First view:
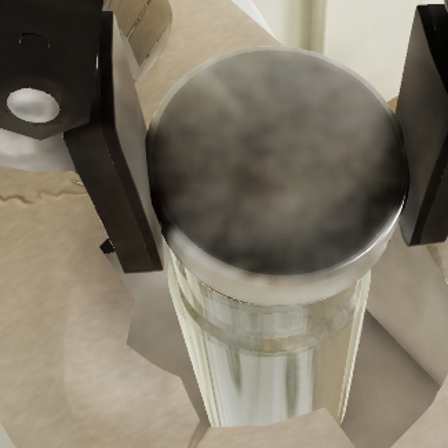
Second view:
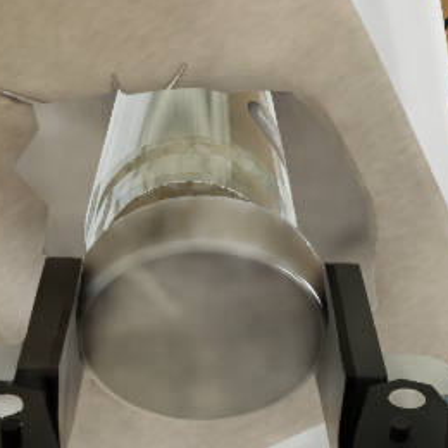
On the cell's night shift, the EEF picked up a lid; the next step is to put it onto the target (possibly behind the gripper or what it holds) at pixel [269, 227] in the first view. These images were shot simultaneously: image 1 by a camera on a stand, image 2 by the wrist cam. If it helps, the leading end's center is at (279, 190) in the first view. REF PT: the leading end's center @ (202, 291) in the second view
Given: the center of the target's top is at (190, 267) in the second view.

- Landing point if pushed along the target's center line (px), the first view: (280, 224)
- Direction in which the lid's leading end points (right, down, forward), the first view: [-0.15, 0.27, 0.95]
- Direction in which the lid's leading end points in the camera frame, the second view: [-0.01, -0.65, 0.76]
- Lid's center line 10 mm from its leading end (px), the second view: (201, 330)

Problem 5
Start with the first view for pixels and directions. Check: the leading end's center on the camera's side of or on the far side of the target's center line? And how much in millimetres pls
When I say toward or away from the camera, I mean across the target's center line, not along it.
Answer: 0.7 mm to the far side
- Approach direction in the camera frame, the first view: [-0.10, 0.51, 0.86]
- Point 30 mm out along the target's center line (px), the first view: (263, 112)
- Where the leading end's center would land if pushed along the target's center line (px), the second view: (202, 265)

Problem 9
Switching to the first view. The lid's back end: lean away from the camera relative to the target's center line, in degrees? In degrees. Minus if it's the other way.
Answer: -15
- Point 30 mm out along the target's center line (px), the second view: (188, 349)
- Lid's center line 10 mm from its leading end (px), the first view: (280, 165)
